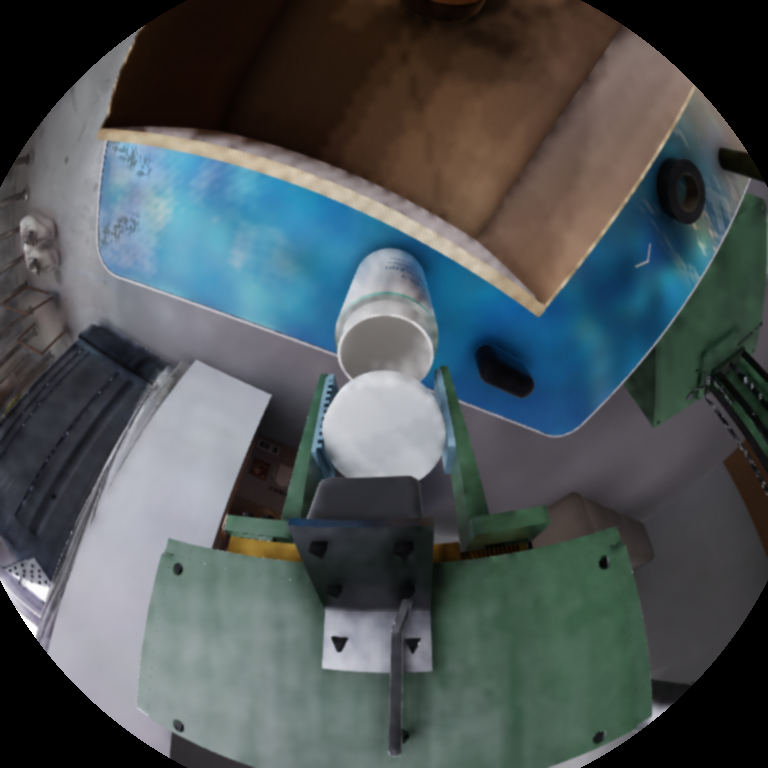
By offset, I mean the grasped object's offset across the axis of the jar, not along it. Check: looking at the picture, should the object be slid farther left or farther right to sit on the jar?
Farther left
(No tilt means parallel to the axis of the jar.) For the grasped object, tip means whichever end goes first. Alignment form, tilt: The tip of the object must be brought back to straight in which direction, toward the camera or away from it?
The tip must be brought back 24° toward the camera.
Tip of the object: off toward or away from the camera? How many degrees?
Away, 24°
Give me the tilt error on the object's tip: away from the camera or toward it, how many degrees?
Away from the camera, 24°
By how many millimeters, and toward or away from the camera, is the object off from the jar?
24 mm away from the camera.
